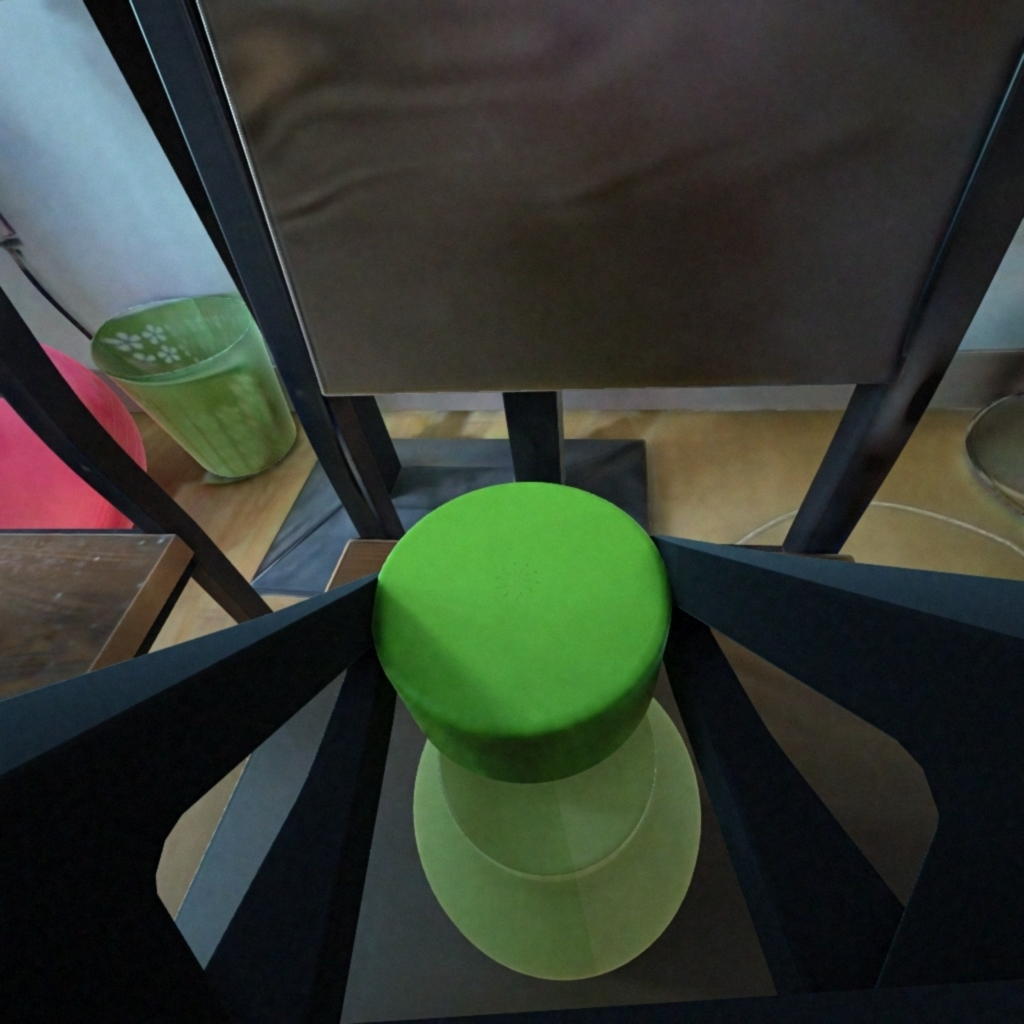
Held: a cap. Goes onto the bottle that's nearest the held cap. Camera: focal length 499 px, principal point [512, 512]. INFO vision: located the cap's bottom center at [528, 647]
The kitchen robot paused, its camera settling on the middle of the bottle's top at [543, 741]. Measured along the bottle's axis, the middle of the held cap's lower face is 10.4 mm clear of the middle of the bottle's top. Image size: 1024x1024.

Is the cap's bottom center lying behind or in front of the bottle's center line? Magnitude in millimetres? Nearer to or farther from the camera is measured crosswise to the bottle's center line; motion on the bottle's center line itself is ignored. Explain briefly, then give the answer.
Bottom at [528, 647], bottle at [543, 741]
Gap along the axis ≈ 10.4 mm
Pushed straight on, it lands at [532, 669]
Its miss has a component of 71.8 px away from the viewer
Scale that way ≈ 5.07 px/mm
Offset = 71.8 / 5.07 = 14.2 mm
=> Behind, 14.2 mm

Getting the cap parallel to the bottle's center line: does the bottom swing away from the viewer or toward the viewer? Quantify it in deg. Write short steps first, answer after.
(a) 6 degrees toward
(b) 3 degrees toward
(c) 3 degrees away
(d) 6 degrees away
Bottom at [528, 647]
20 mm back along its center line: [518, 587]
If it were straight, that would be at [517, 592]
The difference has a component of 4.8 px away from the viewer
At about 5.25 px/mm, that's 4.8 / 5.25 = 0.9 mm
Its upper end leans asin(0.9 / 20) = 3° that way, so its bottom points toward the viewer
=> c

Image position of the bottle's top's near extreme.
[569, 874]

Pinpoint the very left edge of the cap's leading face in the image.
[403, 672]

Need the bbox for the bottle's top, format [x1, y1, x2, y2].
[435, 639, 656, 876]

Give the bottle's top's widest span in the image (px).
237 px

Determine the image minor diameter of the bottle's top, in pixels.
220 px

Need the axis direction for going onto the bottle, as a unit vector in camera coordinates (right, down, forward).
[0.11, 0.65, 0.75]

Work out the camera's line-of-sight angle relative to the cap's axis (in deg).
29 degrees

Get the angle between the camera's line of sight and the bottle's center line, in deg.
16 degrees
